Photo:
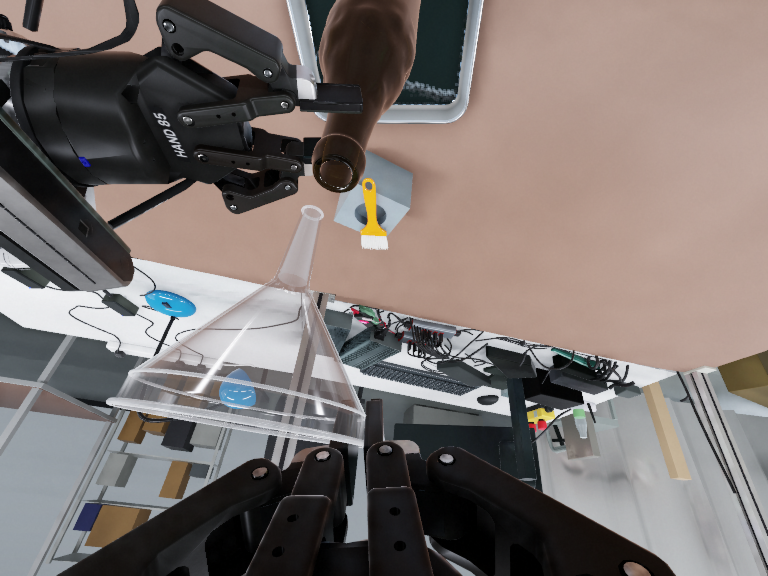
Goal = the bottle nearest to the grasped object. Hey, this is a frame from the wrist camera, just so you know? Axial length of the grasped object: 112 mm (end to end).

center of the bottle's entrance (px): [335, 175]
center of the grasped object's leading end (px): [312, 211]
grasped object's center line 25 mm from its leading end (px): [301, 250]
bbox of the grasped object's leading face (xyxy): [301, 204, 324, 219]
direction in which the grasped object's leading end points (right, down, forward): [0.15, -0.89, 0.44]
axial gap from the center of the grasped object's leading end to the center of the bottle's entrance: 34.4 mm
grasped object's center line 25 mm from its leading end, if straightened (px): [302, 246]
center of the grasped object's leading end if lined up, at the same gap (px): [324, 215]
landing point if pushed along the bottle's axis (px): [324, 170]

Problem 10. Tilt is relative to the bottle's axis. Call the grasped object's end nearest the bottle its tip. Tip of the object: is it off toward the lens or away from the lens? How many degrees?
Toward the lens, 7°

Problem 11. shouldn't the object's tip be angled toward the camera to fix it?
no

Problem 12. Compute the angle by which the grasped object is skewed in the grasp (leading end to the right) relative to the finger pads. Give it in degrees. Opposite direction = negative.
12

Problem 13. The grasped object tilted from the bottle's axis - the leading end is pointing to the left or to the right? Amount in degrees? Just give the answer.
0°
